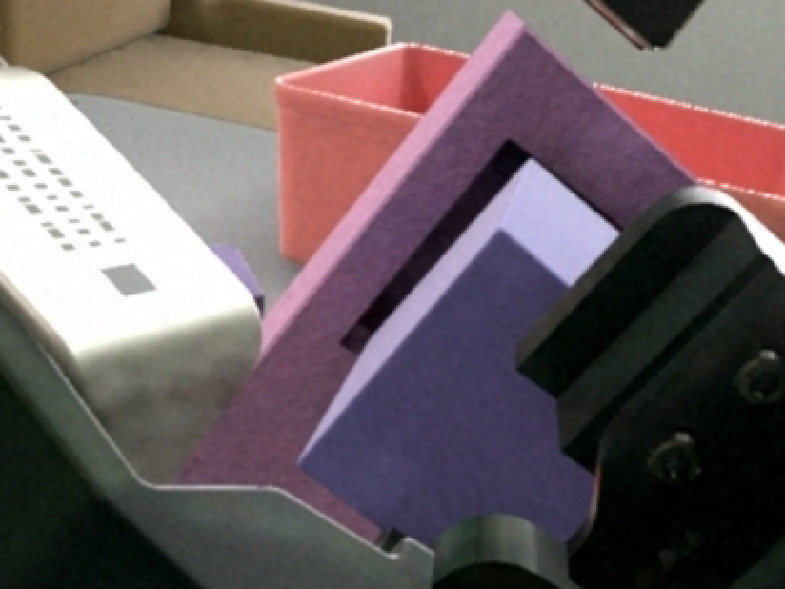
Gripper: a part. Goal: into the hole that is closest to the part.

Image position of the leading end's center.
(547, 334)
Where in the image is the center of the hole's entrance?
(528, 317)
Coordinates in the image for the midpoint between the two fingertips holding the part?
(533, 393)
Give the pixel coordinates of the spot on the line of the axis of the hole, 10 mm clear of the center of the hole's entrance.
(534, 334)
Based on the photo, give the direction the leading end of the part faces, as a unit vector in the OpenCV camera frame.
[0.06, -0.38, 0.92]
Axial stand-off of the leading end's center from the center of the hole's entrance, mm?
11.5 mm
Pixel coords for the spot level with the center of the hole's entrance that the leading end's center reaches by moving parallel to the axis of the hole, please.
(539, 314)
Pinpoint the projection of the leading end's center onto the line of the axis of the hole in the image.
(535, 337)
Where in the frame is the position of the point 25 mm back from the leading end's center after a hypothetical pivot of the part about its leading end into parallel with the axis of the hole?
(567, 383)
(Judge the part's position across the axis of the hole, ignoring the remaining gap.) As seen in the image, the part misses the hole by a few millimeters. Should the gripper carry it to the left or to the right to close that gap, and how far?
To the left, 2.8 mm
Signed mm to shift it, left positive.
2.8 mm
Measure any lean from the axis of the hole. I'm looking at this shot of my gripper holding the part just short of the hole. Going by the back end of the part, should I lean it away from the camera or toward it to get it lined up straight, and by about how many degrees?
Away from the camera, 9°
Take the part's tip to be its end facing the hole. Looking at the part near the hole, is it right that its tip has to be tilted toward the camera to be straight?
Yes
